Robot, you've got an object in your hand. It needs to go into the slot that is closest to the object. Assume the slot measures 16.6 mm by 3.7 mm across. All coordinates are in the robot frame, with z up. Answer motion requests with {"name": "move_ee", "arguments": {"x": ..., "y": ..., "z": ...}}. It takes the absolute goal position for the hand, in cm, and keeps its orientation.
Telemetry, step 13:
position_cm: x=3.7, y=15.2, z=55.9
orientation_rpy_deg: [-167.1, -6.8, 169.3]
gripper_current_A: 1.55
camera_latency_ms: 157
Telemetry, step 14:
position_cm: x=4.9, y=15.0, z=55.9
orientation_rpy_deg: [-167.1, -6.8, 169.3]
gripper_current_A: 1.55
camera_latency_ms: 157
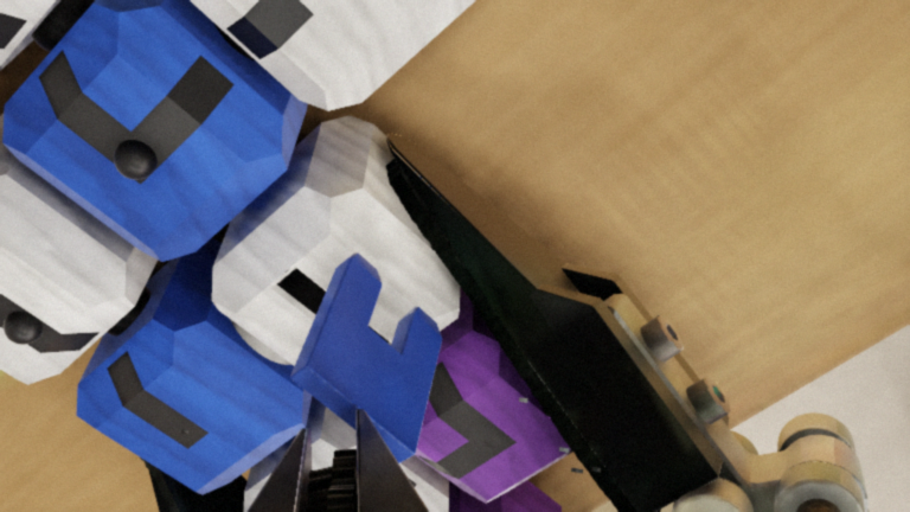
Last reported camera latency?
157 ms
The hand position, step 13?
x=3.7, y=15.2, z=55.9
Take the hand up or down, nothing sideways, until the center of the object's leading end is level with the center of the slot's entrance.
{"name": "move_ee", "arguments": {"x": 4.9, "y": 15.0, "z": 55.5}}
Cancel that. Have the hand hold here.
{"name": "move_ee", "arguments": {"x": 4.9, "y": 15.0, "z": 55.9}}
